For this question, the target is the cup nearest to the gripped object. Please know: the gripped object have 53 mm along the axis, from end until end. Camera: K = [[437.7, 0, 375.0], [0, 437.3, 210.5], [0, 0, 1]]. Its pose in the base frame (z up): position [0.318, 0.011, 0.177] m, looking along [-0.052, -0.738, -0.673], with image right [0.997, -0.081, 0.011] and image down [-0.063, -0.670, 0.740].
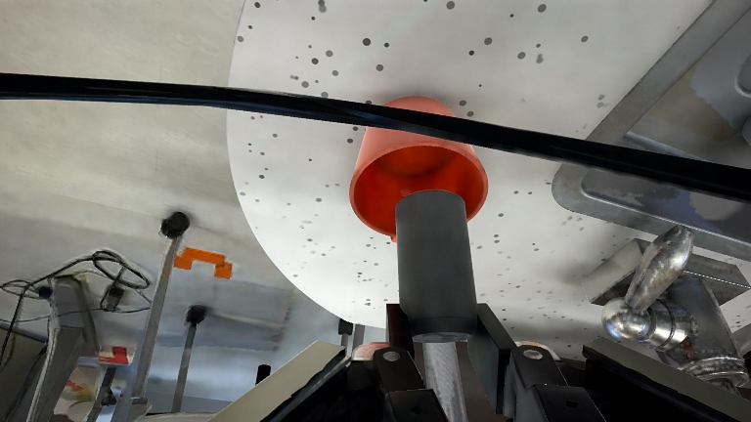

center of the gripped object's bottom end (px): (429, 203)
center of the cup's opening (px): (418, 196)
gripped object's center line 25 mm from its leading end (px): (434, 261)
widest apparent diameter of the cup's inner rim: 130 px
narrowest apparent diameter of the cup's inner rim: 90 px
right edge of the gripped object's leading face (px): (463, 200)
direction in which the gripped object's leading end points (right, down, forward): [-0.02, -0.90, 0.43]
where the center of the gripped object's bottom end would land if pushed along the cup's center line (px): (428, 194)
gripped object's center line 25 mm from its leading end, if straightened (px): (435, 252)
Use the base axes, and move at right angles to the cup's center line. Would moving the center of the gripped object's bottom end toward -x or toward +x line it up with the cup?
-x
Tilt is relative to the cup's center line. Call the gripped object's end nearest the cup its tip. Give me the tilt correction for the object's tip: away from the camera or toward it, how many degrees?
Away from the camera, 16.5°
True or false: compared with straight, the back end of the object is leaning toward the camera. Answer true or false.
false
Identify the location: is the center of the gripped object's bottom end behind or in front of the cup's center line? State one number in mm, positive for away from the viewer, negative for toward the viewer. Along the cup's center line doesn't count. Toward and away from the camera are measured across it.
-0.6
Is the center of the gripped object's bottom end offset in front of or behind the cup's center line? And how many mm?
0.6 mm in front
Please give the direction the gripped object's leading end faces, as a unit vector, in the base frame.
[0.01, 0.29, -0.96]
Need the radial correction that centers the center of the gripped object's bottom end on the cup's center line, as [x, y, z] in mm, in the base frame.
[-4.1, -1.0, 0.0]
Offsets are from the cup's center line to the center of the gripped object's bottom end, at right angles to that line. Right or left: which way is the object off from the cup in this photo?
It's off to the right.
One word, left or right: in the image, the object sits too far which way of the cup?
right
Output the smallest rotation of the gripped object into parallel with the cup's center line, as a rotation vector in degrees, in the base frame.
[-17, 1, 0]
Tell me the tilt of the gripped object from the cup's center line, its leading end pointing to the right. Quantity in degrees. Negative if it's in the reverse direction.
2.1
